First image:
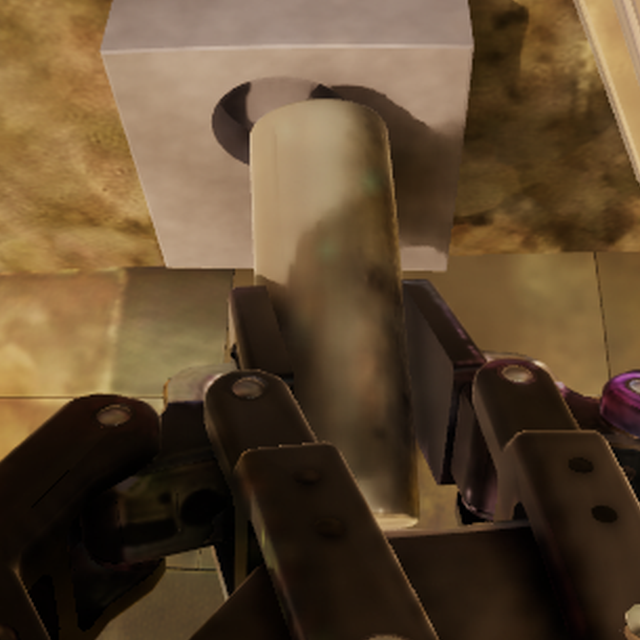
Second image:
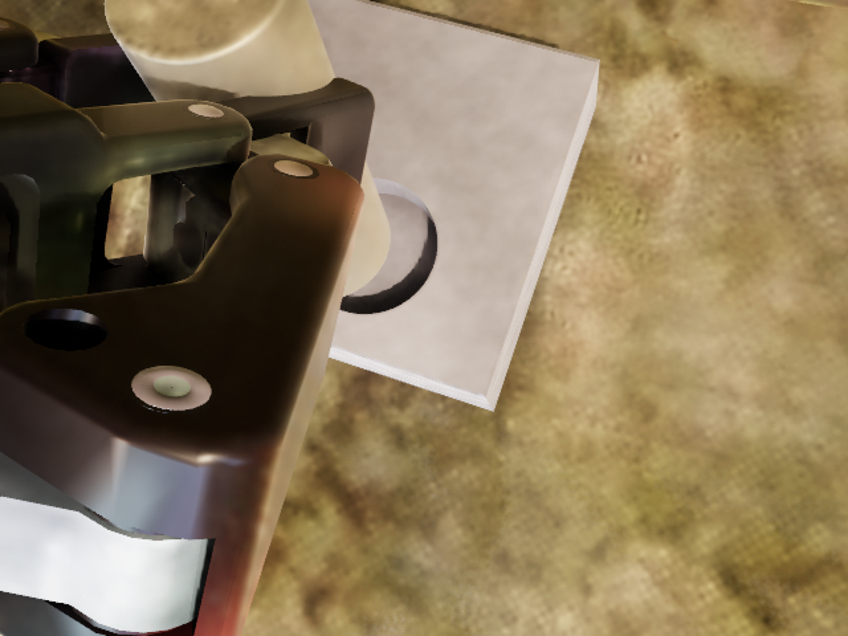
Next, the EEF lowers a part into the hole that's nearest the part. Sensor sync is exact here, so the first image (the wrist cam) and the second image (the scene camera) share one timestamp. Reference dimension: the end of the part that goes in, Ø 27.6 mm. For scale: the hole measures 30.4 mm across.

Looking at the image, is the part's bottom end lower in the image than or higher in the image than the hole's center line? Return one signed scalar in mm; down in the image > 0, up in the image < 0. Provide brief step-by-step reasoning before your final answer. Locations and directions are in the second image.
Leading end at (326, 243), hole at (366, 245)
Gap along the axis ≈ 4.3 mm
Pushed straight in, it lands at (331, 248)
Its miss has a component of 2.3 px down in the image
Scale that way ≈ 4.52 px/mm
Offset = 2.3 / 4.52 = 0.5 mm
=> 0.5
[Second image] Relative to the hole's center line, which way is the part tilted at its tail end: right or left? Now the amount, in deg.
left, 1°
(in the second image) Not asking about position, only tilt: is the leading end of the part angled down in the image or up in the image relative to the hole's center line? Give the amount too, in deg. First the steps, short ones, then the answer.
Leading end at (326, 243)
50 mm back along its center line: (254, 100)
If it were straight, that would be at (256, 156)
The difference has a component of 59.0 px up in the image
At about 5.76 px/mm, that's 59.0 / 5.76 = 10.2 mm
Its tail end leans asin(10.2 / 50) = 12° that way, so its leading end points down in the image
=> down, 12°
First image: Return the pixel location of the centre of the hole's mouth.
(284, 127)
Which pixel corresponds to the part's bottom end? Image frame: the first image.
(318, 133)
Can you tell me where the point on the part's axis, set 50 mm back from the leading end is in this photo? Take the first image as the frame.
(333, 374)
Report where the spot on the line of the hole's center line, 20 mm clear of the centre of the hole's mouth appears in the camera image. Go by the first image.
(279, 204)
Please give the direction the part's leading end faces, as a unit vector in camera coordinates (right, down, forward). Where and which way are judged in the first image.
[-0.01, -0.94, 0.34]
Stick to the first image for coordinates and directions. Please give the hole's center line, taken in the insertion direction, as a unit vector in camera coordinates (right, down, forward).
[0.11, -0.86, 0.50]
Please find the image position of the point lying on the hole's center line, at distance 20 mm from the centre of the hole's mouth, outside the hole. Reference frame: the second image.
(347, 216)
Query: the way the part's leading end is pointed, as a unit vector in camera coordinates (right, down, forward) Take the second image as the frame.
[0.15, 0.40, 0.90]
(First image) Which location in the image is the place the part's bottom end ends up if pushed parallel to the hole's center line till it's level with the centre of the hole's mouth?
(318, 117)
